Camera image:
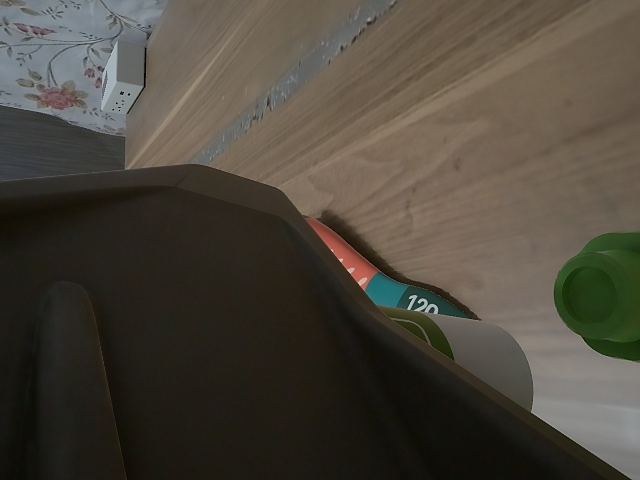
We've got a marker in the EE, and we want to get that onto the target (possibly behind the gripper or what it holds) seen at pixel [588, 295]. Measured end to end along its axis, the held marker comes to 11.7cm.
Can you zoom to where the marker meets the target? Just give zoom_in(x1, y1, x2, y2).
zoom_in(270, 110, 640, 480)
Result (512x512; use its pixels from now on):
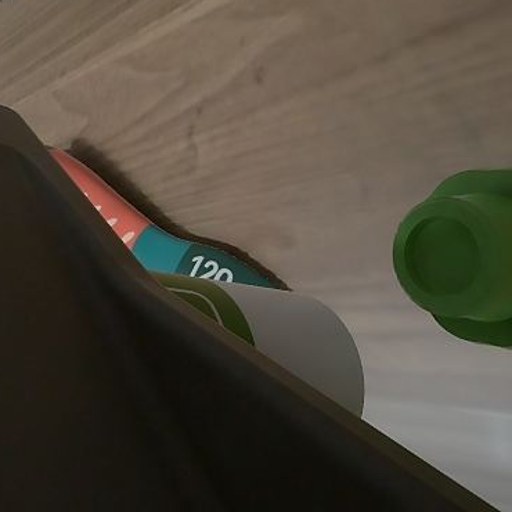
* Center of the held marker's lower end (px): [290, 381]
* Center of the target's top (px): [440, 256]
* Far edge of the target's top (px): [387, 263]
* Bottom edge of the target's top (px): [450, 318]
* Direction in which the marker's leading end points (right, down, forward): [0.82, 0.18, 0.54]
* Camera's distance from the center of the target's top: 7.4 cm
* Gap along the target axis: 5 mm
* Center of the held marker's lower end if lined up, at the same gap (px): [403, 256]
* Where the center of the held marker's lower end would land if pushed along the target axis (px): [326, 377]

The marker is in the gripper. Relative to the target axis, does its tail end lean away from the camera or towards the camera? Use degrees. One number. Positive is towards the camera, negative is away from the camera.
4

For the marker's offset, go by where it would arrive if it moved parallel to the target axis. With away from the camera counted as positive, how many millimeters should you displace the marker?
-14 mm

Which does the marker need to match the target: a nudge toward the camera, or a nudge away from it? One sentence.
It needs a nudge toward the camera.

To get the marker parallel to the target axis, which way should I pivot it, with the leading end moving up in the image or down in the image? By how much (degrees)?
Up, 7°

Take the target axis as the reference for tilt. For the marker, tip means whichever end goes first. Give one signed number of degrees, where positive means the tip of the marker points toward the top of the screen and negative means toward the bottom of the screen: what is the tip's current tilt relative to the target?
-7
